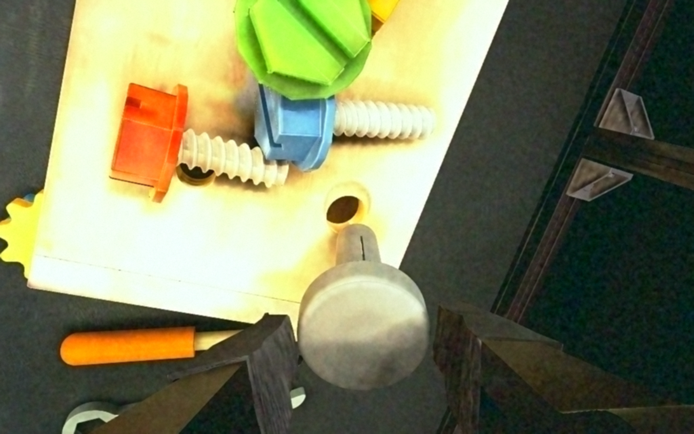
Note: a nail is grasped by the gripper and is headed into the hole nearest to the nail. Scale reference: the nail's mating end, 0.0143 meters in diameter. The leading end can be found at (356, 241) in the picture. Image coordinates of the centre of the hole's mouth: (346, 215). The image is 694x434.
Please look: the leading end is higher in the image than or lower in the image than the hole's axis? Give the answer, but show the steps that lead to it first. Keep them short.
Leading end at (356, 241), hole at (346, 215)
Gap along the axis ≈ 12.5 mm
Pushed straight in, it lands at (348, 228)
Its miss has a component of 12.6 px down in the image
Scale that way ≈ 2.5 px/mm
Offset = 12.6 / 2.5 = 5.0 mm
Final answer: lower
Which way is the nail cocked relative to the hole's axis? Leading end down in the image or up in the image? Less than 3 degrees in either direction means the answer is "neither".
neither
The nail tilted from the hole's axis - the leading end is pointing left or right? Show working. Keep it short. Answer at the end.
Leading end at (356, 241)
50 mm back along its center line: (363, 327)
If it were straight, that would be at (408, 321)
The difference has a component of 44.1 px left
At about 3.85 px/mm, that's 44.1 / 3.85 = 11.5 mm
Its tail end leans asin(11.5 / 50) = 13° that way, so its leading end points right
Final answer: right
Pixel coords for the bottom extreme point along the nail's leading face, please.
(356, 259)
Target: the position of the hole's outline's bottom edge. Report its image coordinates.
(346, 234)
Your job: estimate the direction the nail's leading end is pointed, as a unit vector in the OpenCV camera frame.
[-0.01, -0.38, 0.93]
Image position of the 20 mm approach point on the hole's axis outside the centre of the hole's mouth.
(361, 236)
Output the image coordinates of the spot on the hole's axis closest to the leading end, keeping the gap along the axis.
(355, 228)
